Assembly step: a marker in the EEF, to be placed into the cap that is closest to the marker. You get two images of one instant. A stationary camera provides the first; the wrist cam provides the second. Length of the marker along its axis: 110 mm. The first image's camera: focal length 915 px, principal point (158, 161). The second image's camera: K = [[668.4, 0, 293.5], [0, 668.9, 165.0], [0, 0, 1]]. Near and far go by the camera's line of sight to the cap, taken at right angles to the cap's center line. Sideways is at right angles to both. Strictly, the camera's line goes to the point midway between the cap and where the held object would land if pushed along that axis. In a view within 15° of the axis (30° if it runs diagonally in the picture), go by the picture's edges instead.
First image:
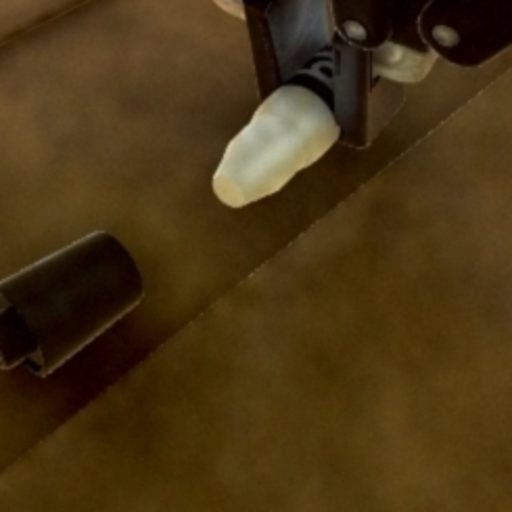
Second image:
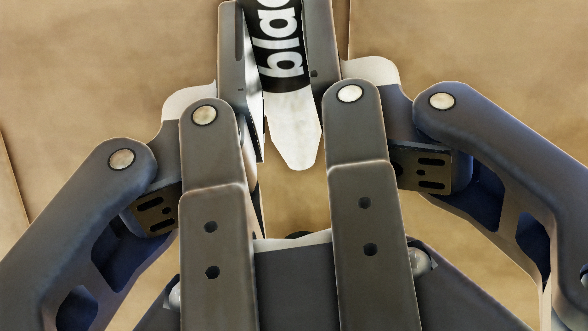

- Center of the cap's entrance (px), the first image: (117, 266)
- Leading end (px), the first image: (228, 191)
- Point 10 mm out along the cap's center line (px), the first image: (157, 240)
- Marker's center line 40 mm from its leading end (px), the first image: (329, 92)
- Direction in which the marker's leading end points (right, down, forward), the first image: [-0.62, 0.55, -0.56]
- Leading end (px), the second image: (301, 161)
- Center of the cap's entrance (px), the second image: (304, 247)
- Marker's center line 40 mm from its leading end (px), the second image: (279, 36)
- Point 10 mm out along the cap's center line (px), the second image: (306, 222)
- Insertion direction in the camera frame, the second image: [-0.03, 0.82, 0.57]
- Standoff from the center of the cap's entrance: 31 mm
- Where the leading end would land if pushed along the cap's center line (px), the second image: (297, 242)
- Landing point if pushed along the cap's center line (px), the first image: (110, 267)
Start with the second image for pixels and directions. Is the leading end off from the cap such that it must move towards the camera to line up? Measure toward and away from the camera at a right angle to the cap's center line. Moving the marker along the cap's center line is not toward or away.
Yes
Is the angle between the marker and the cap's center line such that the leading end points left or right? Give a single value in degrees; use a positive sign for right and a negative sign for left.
10.3
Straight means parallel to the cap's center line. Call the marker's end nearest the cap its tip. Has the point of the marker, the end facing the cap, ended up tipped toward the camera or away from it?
Away from it
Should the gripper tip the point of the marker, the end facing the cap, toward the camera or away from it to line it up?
Toward the camera
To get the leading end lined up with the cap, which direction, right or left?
Right
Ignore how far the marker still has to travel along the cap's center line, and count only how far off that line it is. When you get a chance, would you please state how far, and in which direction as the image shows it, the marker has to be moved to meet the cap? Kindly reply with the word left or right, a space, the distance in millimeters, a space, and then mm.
right 2 mm
